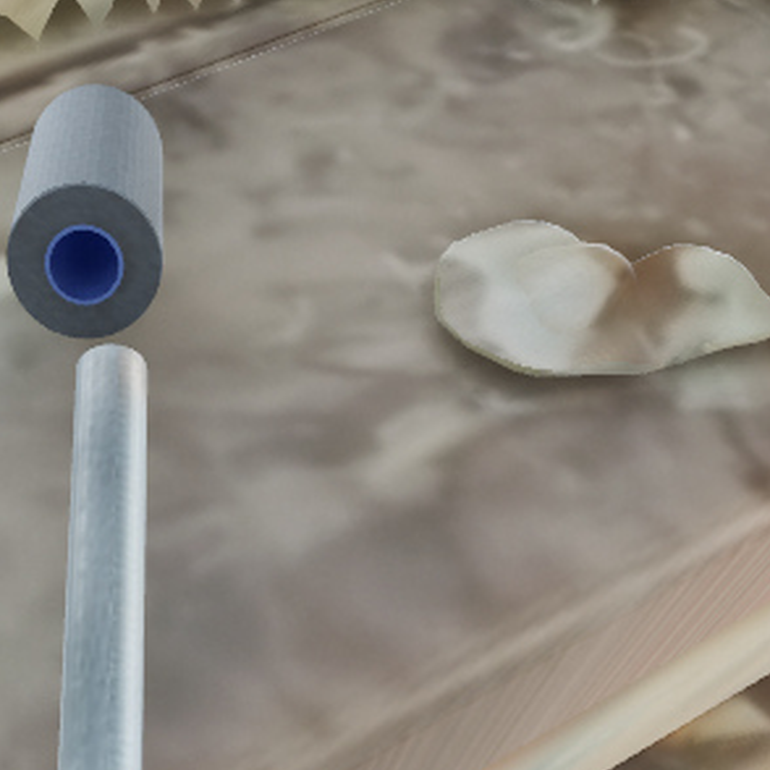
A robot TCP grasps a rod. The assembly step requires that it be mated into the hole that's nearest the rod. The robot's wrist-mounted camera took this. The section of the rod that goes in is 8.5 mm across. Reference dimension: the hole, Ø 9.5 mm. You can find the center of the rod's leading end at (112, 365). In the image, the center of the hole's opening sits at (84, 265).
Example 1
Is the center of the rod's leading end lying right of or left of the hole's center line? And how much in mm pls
right, 4.6 mm

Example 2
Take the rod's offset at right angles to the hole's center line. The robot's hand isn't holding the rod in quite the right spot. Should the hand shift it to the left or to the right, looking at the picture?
It should shift it to the left.

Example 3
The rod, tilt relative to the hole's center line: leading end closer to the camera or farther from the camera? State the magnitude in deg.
closer, 19°

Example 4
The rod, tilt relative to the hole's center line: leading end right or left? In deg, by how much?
left, 2°

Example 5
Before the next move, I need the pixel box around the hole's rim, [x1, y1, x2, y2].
[49, 229, 118, 300]

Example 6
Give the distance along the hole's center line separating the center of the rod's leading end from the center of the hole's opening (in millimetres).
27.9 mm

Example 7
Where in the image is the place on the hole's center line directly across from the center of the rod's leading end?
(73, 364)

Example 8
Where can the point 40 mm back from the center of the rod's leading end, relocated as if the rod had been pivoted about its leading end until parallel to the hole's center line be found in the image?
(98, 568)

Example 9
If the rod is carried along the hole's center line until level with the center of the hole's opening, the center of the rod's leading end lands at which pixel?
(118, 266)
